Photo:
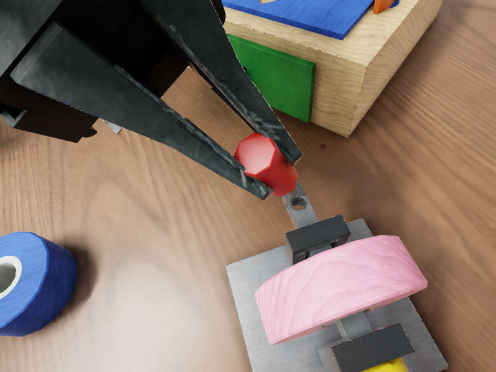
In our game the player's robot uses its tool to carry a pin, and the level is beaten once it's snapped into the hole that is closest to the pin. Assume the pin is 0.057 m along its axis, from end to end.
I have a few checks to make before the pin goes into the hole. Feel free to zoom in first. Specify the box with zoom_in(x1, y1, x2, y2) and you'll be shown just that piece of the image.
zoom_in(250, 140, 350, 240)
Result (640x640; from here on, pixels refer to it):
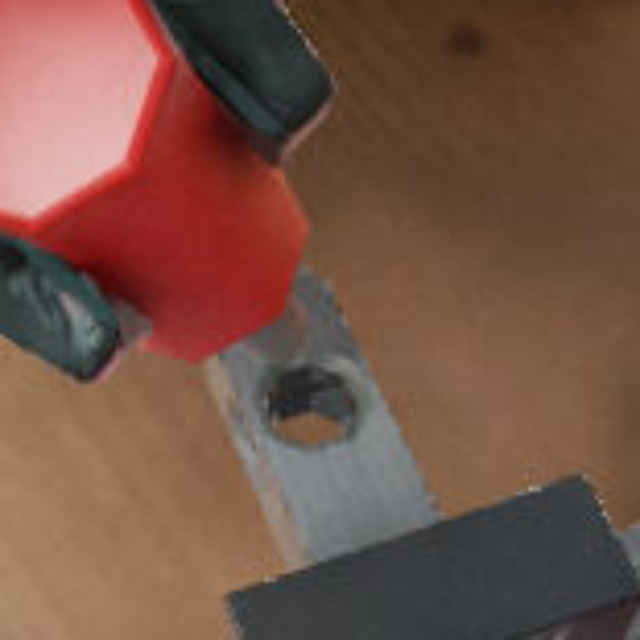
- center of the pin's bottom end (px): x=291, y=347
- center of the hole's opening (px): x=311, y=399
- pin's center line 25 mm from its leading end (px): x=202, y=258
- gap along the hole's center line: 4.7 mm
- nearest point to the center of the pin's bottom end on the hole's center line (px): x=313, y=372
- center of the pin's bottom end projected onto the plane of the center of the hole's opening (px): x=290, y=374

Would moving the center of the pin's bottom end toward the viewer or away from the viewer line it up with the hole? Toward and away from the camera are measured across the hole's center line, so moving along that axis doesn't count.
toward

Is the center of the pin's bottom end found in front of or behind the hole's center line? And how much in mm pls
2.1 mm behind

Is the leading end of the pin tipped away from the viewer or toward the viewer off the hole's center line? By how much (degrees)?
15° away

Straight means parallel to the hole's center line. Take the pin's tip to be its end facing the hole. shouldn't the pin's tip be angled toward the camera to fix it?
yes

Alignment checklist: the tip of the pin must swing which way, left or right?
left
